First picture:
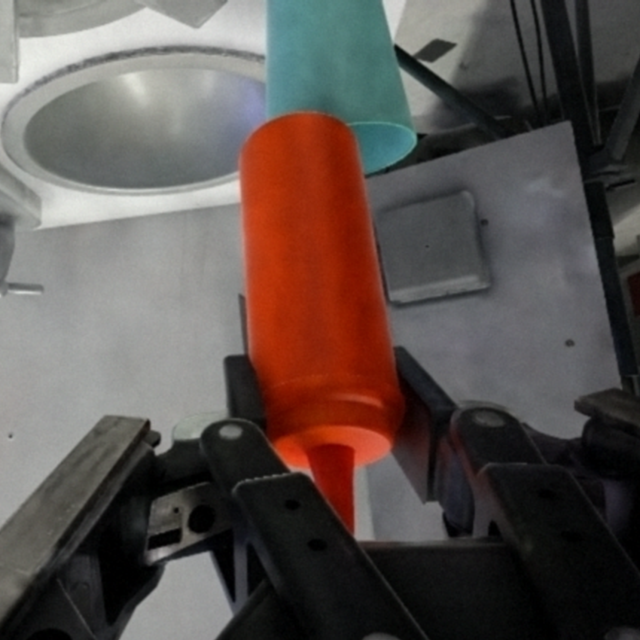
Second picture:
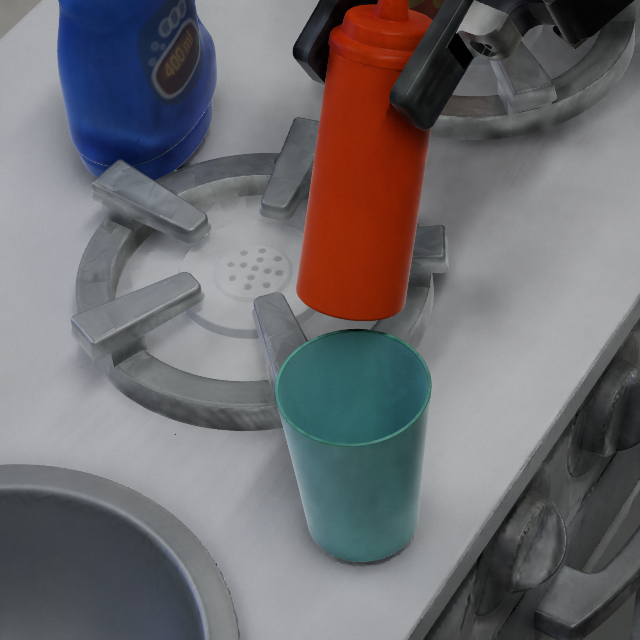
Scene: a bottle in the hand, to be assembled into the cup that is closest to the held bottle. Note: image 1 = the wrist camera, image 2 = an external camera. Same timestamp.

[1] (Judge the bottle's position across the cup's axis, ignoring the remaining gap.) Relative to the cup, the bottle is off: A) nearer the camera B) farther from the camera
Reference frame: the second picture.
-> B
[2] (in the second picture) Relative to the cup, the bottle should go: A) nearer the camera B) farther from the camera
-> A
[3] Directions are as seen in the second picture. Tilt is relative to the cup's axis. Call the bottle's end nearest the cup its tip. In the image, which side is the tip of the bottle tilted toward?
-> Left
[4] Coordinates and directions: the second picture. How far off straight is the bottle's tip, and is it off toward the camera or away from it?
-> 21°, toward the camera
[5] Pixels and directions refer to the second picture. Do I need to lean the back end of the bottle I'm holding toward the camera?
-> Yes.
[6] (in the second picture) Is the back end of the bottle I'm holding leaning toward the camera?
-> No.
